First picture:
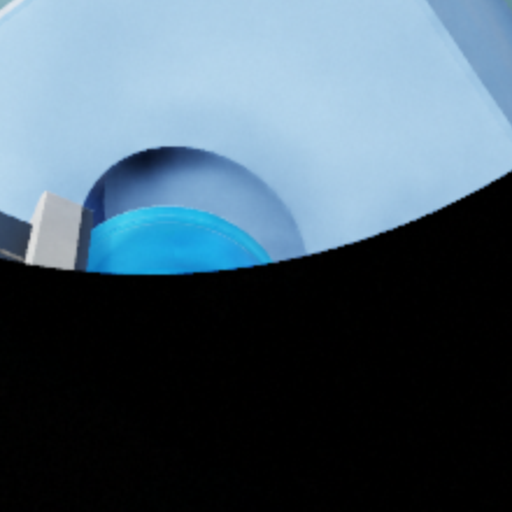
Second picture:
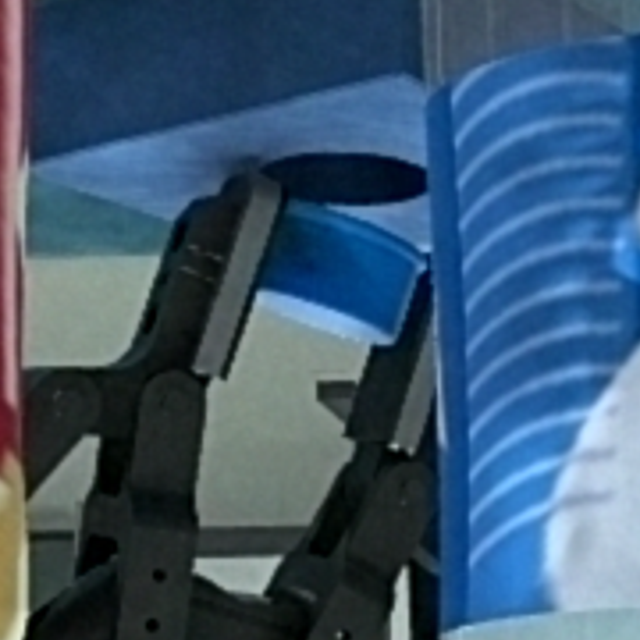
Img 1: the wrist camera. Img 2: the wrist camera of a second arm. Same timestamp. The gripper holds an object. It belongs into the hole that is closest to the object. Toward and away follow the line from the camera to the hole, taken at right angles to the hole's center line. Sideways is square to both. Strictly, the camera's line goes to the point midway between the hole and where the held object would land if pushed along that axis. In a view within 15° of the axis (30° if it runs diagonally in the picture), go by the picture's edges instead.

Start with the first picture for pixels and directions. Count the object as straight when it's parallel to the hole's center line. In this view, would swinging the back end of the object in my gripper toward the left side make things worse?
No

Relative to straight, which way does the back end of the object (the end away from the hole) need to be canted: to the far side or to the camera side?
Far side

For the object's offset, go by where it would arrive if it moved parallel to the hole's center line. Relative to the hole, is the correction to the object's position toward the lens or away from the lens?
Toward the lens
